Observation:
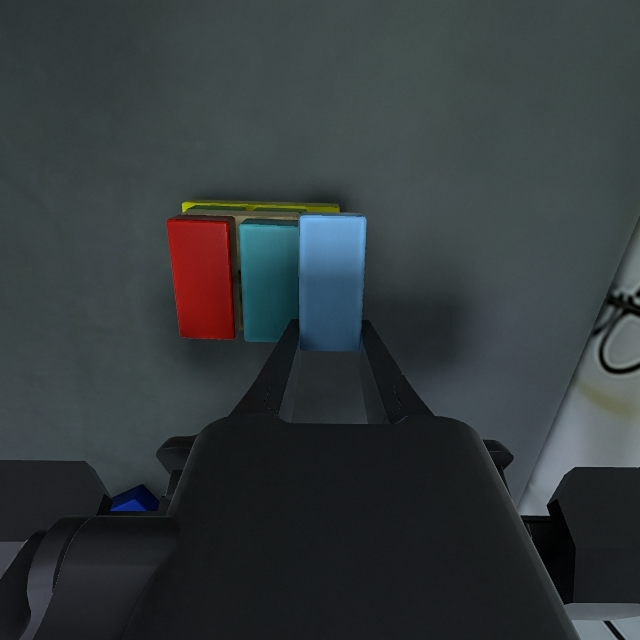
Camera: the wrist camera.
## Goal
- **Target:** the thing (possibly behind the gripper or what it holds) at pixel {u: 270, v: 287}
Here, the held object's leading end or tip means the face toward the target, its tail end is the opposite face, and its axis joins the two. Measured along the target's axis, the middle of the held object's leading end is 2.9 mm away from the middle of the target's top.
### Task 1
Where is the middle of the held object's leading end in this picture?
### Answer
[330, 278]
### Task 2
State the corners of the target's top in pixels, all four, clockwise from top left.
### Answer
[237, 223], [301, 225], [299, 344], [243, 342]
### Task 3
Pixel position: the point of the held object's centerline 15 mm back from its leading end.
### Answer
[331, 287]
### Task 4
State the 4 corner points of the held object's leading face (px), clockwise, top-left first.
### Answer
[300, 211], [362, 212], [357, 338], [301, 337]
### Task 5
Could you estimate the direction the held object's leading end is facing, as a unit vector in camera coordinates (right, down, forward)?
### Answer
[0.00, -0.33, 0.94]
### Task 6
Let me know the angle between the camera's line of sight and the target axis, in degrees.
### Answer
20 degrees
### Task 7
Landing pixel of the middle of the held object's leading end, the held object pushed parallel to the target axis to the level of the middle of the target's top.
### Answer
[330, 276]
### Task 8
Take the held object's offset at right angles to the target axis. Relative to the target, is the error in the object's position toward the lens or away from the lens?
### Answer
Toward the lens
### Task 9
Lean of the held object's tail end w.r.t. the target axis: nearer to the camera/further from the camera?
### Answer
Nearer
